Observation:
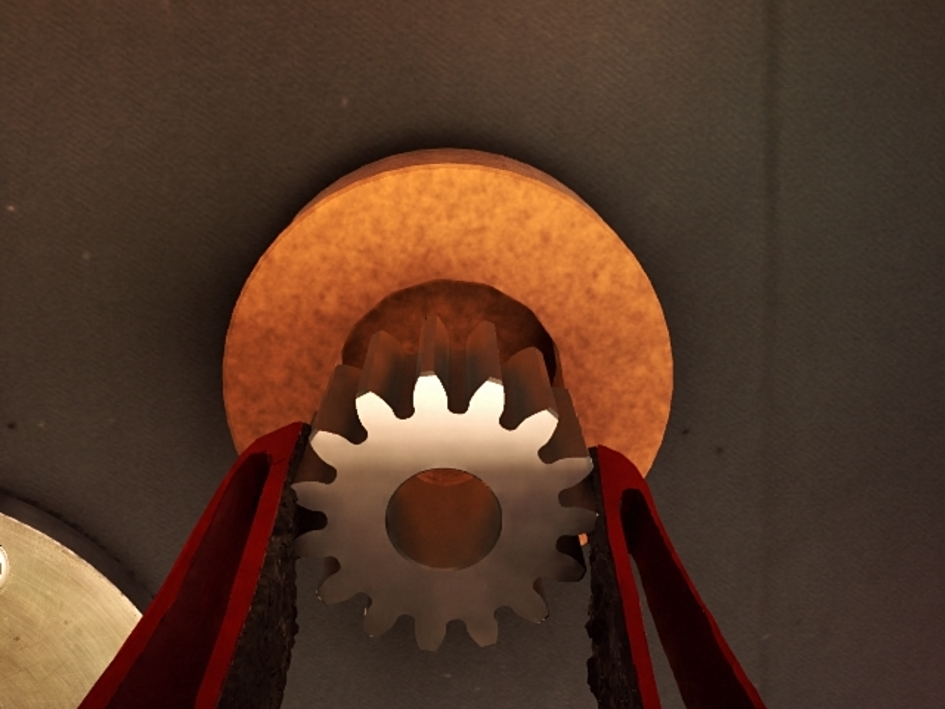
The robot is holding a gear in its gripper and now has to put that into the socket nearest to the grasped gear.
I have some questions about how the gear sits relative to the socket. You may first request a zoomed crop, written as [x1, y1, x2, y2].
[180, 60, 740, 620]
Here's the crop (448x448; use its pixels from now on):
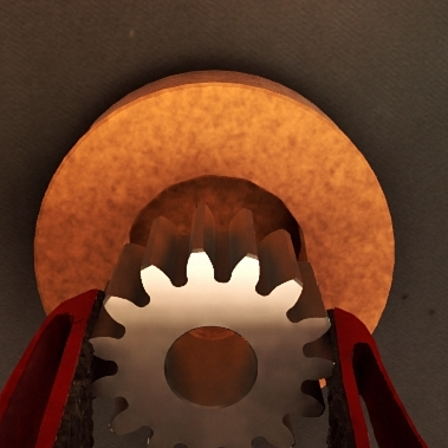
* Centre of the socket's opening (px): (215, 265)
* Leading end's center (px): (212, 305)
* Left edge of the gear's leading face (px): (105, 306)
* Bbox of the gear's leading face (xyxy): [106, 204, 317, 398]
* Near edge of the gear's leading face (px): (210, 202)
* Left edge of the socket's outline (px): (122, 267)
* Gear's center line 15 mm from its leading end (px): (211, 339)
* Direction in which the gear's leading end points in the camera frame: [-0.02, -0.33, 0.94]
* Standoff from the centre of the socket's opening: 32 mm
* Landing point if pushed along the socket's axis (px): (211, 252)
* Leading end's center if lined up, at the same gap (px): (216, 320)
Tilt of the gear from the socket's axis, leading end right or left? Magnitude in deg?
0.8° right
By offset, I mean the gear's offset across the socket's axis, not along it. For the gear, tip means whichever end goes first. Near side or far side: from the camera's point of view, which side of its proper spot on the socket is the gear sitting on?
Near side
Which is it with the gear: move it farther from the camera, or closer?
Move it farther from the camera, 3 mm.
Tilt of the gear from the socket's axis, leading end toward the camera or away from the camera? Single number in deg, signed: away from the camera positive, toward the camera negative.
-1.2
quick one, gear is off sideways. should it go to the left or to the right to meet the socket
to the right
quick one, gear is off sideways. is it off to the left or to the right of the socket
to the left
